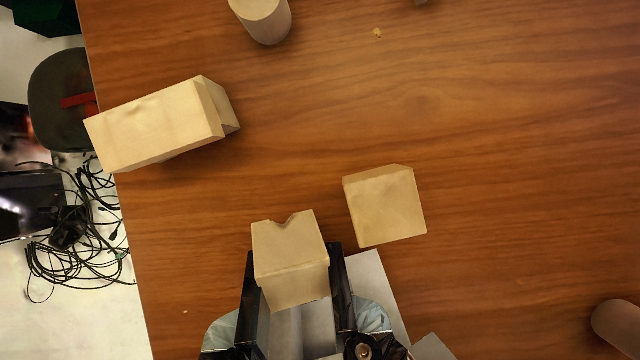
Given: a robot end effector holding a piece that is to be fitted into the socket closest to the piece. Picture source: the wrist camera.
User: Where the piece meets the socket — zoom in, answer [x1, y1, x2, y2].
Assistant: [220, 140, 440, 360]
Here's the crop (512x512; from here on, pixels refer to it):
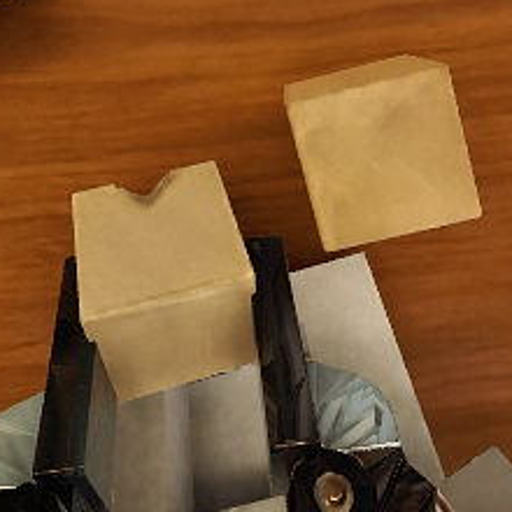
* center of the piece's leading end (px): (175, 317)
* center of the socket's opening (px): (240, 409)
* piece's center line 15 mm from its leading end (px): (166, 276)
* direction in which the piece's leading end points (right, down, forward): [0.06, 0.79, 0.61]
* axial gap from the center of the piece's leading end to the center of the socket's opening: 21 mm
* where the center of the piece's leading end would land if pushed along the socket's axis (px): (206, 362)
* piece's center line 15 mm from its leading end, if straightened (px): (148, 280)
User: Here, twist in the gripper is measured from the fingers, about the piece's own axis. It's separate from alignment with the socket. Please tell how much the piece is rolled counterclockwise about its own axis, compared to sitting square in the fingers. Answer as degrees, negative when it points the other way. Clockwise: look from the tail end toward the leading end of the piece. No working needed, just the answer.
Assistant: 10
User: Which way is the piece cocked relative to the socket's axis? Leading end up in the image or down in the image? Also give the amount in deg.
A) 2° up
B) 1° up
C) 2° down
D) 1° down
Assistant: C
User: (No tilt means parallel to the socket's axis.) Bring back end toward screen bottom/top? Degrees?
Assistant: Toward screen bottom, 2°
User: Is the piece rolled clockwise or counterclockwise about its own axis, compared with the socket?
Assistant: counterclockwise
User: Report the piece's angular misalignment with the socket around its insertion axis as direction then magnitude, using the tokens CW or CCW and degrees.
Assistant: CCW 8
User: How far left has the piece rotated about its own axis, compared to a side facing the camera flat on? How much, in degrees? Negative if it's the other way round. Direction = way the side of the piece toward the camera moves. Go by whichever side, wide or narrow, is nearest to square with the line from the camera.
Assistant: 0
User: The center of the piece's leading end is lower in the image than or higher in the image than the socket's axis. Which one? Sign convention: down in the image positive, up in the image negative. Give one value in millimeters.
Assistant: -11
